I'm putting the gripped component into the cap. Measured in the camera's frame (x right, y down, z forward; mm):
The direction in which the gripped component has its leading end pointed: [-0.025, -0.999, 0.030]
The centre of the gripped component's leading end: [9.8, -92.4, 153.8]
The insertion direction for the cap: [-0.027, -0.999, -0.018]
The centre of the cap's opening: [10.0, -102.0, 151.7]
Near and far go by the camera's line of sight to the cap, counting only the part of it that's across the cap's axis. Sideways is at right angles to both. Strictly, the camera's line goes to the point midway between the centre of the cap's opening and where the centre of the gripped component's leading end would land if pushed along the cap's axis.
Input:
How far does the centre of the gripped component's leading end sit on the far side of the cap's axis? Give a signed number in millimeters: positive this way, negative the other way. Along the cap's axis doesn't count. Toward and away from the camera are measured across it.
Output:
+1.9
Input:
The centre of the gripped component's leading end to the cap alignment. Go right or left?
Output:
Right
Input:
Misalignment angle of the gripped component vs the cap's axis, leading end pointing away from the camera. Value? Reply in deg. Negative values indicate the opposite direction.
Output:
+3
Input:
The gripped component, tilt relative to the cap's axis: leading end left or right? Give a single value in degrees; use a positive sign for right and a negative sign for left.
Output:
0
